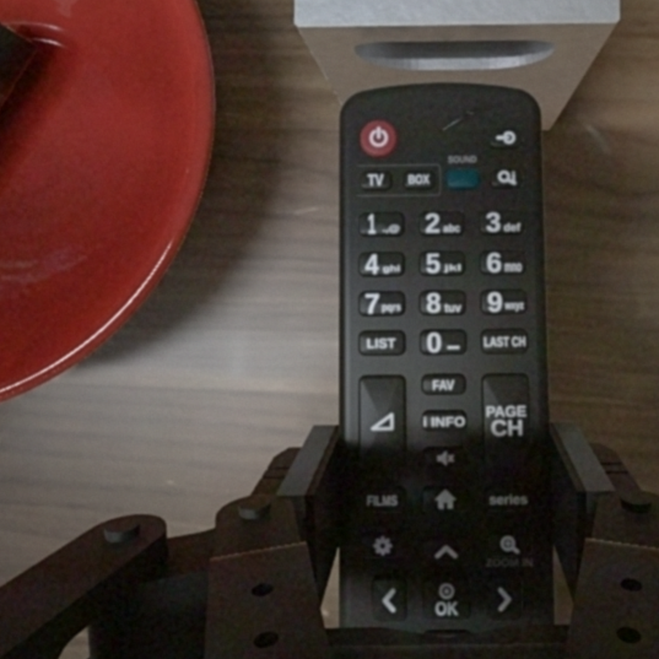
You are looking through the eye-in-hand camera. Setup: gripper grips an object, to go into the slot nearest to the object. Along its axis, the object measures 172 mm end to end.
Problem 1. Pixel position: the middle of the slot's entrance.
(454, 56)
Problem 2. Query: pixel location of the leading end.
(440, 87)
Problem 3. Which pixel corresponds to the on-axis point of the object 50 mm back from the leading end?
(443, 308)
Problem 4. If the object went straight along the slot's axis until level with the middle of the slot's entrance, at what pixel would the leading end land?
(439, 47)
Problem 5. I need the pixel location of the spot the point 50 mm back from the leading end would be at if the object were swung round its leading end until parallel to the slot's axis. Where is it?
(442, 308)
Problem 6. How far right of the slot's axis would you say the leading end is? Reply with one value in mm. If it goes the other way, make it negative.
-3
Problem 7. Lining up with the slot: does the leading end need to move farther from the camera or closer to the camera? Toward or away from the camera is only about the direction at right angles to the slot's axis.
Farther
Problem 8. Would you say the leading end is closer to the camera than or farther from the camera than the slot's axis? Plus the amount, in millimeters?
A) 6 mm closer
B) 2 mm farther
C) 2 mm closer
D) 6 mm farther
A
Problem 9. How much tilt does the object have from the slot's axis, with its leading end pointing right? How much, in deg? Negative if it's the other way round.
0
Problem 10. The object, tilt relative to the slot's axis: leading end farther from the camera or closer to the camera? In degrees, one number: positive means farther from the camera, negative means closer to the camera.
-1
